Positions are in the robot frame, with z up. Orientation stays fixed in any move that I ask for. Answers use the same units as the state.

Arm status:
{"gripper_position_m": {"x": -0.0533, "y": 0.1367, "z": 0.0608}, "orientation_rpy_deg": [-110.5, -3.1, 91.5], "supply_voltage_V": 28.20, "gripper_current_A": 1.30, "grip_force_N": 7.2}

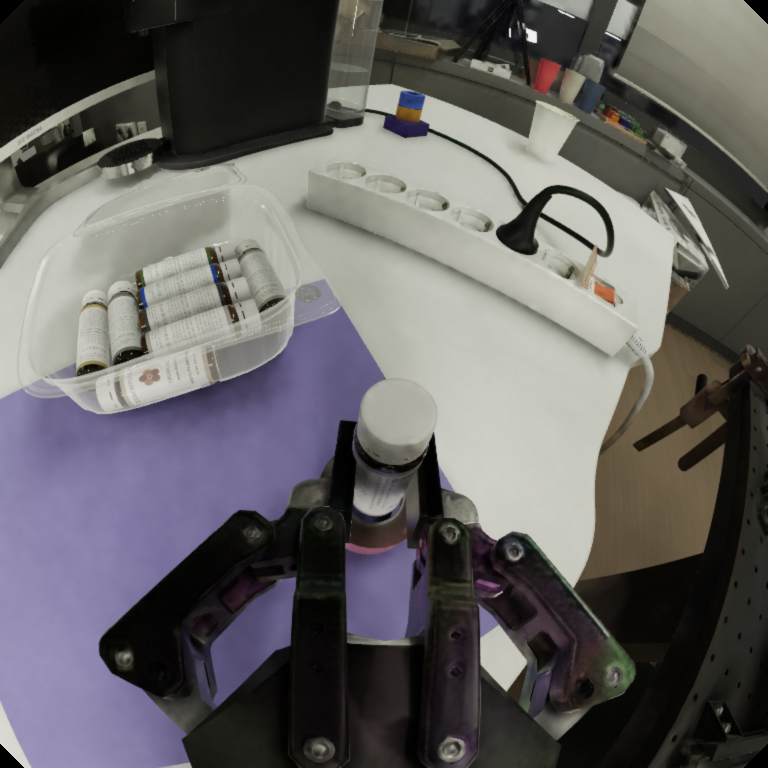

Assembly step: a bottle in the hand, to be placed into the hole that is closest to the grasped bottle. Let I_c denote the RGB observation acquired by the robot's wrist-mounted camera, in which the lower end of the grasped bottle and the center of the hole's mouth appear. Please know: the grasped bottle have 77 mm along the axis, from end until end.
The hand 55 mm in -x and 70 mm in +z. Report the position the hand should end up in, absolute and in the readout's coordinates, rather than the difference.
{"x": -0.1083, "y": 0.1367, "z": 0.1308}

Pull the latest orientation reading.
[-110.5, -3.1, 91.5]
